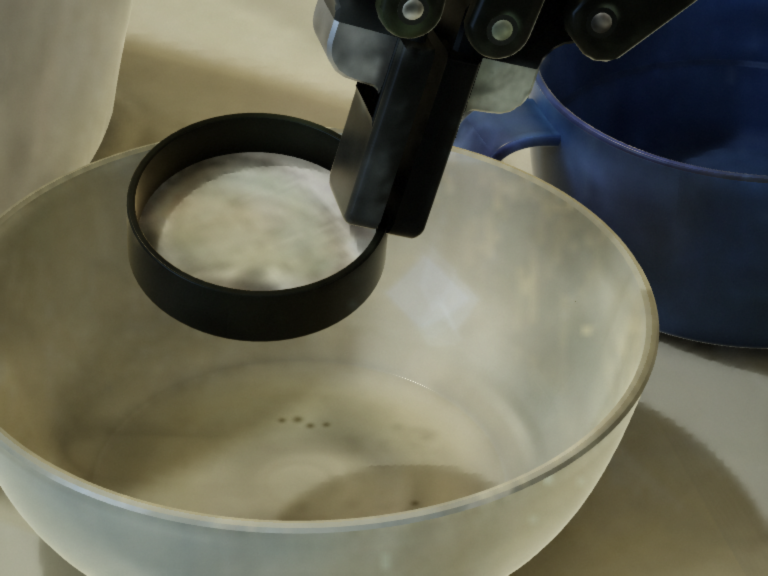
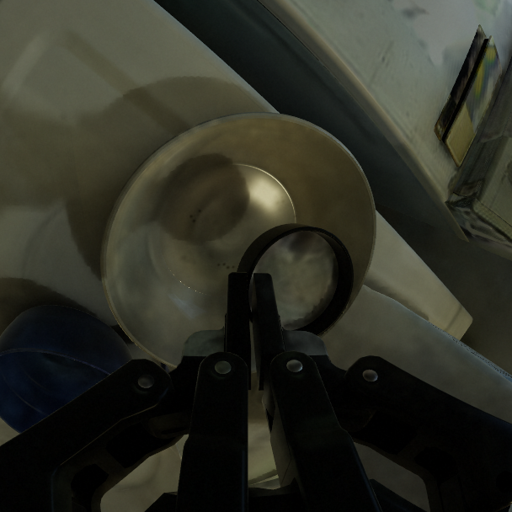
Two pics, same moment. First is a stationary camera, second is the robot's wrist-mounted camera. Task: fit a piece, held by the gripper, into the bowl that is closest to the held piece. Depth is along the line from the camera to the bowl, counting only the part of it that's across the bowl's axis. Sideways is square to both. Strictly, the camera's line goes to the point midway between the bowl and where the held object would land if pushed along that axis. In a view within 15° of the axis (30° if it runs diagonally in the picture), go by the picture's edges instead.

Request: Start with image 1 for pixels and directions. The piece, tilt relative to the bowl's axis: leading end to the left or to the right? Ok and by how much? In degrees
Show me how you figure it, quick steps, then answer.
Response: Leading end at x=257, y=248
10 mm back along its center line: x=258, y=211
If it were straight, that would be at x=256, y=204
The difference has a component of 1.5 px to the right
At about 5.29 px/mm, that's 1.5 / 5.29 = 0.3 mm
Its back end leans asin(0.3 / 10) = 2° that way, so its leading end points to the left
So: 2 degrees left

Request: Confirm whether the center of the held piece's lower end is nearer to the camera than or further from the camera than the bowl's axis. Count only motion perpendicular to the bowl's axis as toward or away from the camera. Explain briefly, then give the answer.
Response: Image 1: leading end at x=257, y=248, bowl at x=299, y=302
Image 2: leading end at x=289, y=279, bowl at x=259, y=270
Let g be the gap along the axis, d the offset away from image 1's camera, and s the offset to the right in image 1
s ≈ -8.3 mm
In image 1 it looks 10.2 mm out along the axis: 0.83 g + 0.56 d + 0.01 s = 10.2
In image 2 it looks 7.8 mm across the axis (right is positive): -0.66 d - 0.75 s = 7.8
Solving: g = 14.0 mm, d = -2.4 mm
So: Nearer

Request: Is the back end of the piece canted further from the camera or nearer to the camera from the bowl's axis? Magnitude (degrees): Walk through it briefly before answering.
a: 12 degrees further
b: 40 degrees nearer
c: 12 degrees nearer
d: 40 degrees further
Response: If it were straight, the piece would be seen about 57° from end-on
It's seen about 45° from end-on
Its back end leans 57 - 45 = 12° nearer to the camera, so its leading end points further from the camera
So: c

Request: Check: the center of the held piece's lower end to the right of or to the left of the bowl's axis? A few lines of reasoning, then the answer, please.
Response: Leading end at x=257, y=248, bowl at x=299, y=302
Gap along the axis ≈ 14.0 mm
Pushed straight in, it lands at x=257, y=309
Its miss has a component of 42.3 px to the left
Scale that way ≈ 5.11 px/mm
Offset = 42.3 / 5.11 = 8.3 mm
So: Left
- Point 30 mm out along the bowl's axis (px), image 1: x=300, y=170
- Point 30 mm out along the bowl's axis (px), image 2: x=288, y=306
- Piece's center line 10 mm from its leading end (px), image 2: x=301, y=286
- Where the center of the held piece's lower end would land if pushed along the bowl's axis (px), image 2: x=276, y=265
